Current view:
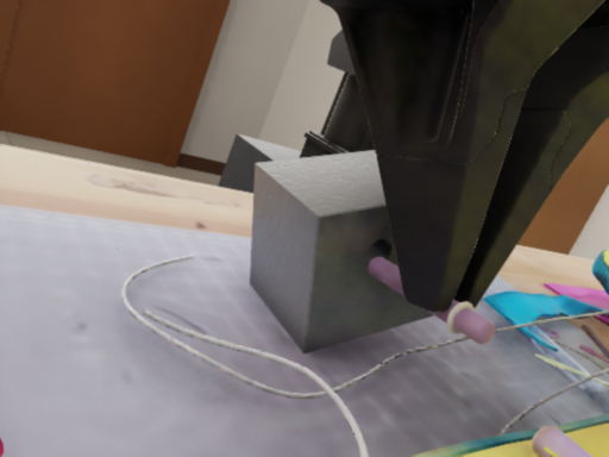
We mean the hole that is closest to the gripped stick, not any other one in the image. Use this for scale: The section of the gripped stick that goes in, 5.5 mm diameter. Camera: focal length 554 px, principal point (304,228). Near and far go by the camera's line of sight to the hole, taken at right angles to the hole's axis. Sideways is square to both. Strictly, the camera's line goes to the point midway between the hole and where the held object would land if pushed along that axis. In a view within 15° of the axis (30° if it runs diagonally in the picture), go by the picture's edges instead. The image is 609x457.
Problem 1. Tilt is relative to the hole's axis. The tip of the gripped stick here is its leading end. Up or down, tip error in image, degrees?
Down 6°
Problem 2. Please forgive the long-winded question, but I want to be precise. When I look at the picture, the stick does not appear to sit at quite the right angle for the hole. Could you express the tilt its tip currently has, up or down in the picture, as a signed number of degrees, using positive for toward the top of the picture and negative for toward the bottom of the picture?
-6°
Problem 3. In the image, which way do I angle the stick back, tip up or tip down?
Tip up
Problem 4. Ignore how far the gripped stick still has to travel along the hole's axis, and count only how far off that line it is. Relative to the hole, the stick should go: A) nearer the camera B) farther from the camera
B
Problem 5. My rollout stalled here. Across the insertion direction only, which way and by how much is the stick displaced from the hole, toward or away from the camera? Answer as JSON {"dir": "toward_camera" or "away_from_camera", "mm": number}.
{"dir": "toward_camera", "mm": 3.1}
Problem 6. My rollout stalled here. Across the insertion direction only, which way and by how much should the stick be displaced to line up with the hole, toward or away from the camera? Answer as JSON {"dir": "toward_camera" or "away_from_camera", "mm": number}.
{"dir": "away_from_camera", "mm": 3.1}
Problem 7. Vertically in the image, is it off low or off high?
Low
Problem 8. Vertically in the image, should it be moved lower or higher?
Higher
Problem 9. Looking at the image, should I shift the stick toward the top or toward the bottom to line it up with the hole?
Shift it toward the top of the image.
